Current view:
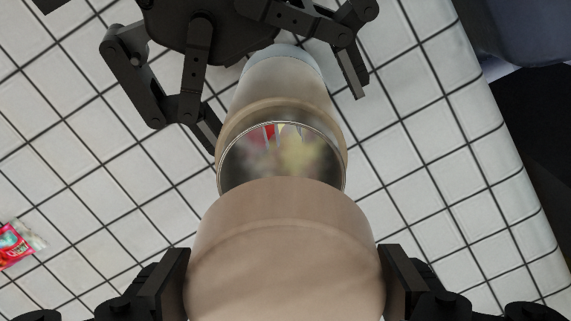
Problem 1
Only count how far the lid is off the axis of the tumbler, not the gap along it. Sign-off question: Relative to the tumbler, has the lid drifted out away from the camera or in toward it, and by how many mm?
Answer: Out away from the camera, 7.5 mm
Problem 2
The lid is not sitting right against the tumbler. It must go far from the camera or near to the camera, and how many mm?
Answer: Near to the camera, by 7.5 mm.
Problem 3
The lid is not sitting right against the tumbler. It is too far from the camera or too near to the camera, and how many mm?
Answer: Too far from the camera, by 7.5 mm.
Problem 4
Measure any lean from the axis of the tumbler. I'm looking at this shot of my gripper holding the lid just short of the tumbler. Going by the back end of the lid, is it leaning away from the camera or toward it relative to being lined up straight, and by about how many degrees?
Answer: Away from the camera, 6°
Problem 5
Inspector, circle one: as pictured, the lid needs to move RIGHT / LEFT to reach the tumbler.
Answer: Left
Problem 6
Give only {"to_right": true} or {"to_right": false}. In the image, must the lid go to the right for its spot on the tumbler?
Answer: {"to_right": false}
